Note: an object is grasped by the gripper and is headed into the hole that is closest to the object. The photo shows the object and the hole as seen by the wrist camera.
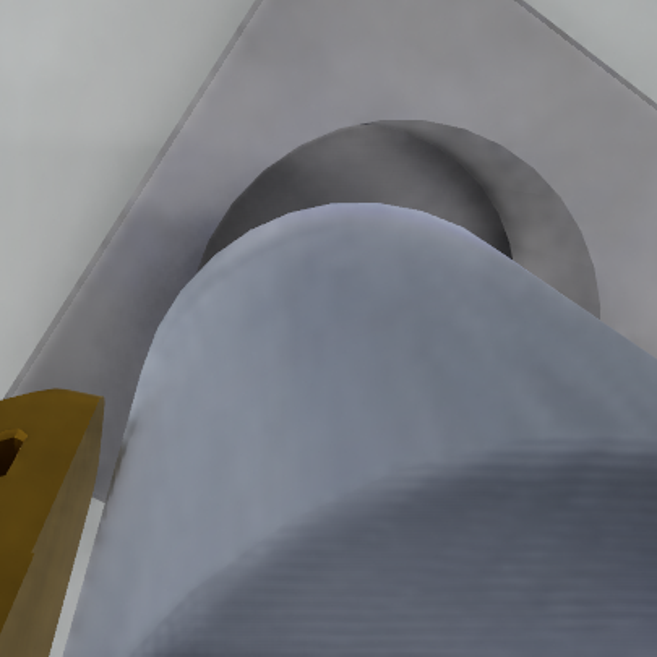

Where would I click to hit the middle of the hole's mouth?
x=403, y=335
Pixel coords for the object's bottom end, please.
x=358, y=415
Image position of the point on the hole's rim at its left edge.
x=185, y=345
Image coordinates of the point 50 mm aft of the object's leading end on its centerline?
x=409, y=551
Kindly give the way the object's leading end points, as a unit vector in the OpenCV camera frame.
[-0.13, -0.12, 0.99]
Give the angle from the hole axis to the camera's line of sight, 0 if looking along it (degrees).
17 degrees
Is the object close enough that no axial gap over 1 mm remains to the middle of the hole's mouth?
No
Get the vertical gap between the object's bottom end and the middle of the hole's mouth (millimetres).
9.0 mm
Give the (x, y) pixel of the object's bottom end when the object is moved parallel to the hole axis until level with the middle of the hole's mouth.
x=347, y=399
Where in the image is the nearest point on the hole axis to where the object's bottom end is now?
x=417, y=348
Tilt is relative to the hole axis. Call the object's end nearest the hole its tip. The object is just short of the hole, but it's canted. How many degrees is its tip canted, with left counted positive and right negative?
-5°
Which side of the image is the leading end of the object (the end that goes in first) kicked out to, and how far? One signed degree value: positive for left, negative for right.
-5°
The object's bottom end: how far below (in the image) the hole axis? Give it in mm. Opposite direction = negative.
+9.0
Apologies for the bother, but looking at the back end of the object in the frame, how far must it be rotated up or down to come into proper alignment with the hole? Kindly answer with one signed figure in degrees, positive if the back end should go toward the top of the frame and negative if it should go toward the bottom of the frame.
-3°
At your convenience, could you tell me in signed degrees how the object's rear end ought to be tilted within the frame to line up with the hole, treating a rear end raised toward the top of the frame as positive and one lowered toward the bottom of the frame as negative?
-3°
